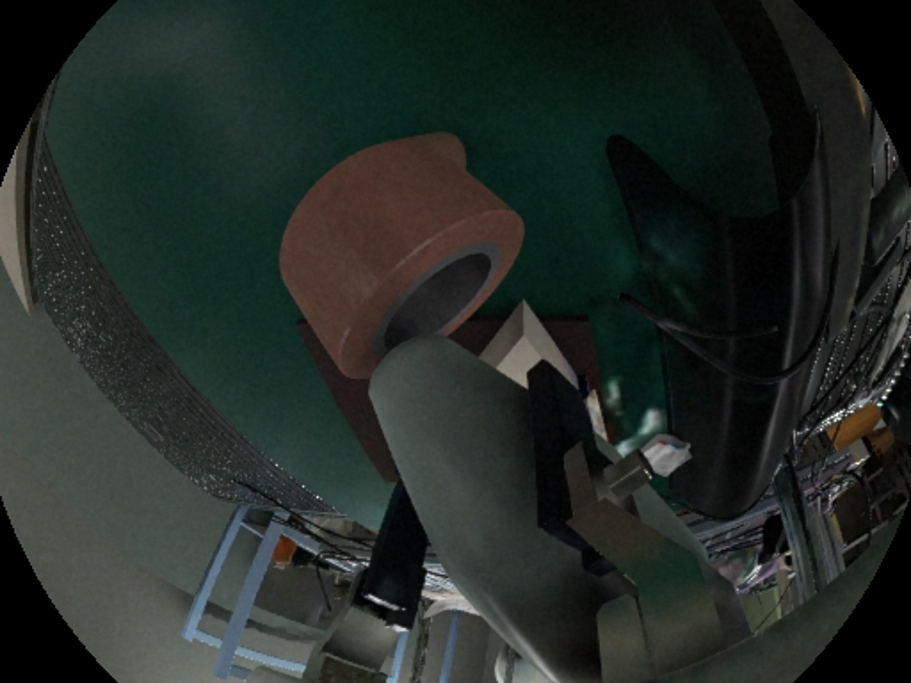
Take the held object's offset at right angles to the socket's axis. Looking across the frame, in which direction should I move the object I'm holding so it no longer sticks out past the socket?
To the right.
